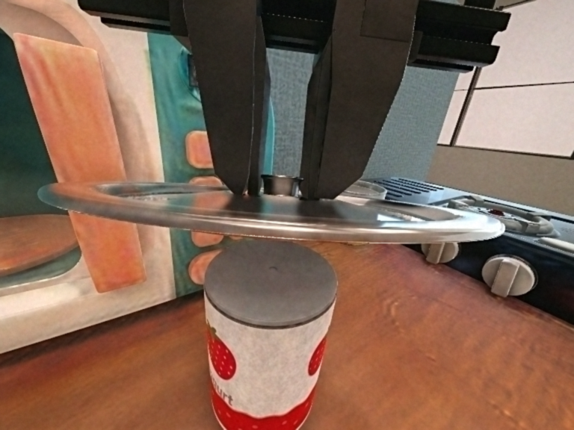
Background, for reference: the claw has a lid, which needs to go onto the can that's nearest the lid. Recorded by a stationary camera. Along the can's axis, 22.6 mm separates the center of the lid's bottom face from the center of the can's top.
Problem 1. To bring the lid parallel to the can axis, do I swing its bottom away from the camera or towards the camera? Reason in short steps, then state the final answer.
If it were straight, the lid would be seen about 71° from end-on
It's seen about 84° from end-on
Its tail end leans 84 - 71 = 13° away from the camera, so its bottom points towards the camera
Answer: Away
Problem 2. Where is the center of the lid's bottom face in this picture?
x=279, y=207
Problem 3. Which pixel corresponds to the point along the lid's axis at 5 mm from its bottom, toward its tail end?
x=281, y=191
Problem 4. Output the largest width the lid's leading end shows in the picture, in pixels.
346
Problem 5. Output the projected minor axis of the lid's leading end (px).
48
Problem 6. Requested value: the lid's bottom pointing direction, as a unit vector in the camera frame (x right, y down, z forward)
[-0.08, 0.99, 0.14]
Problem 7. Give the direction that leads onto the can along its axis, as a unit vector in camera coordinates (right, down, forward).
[-0.09, 0.93, 0.36]
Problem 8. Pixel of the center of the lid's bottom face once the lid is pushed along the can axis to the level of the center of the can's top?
x=274, y=268
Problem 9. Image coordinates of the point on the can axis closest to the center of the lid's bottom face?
x=277, y=207
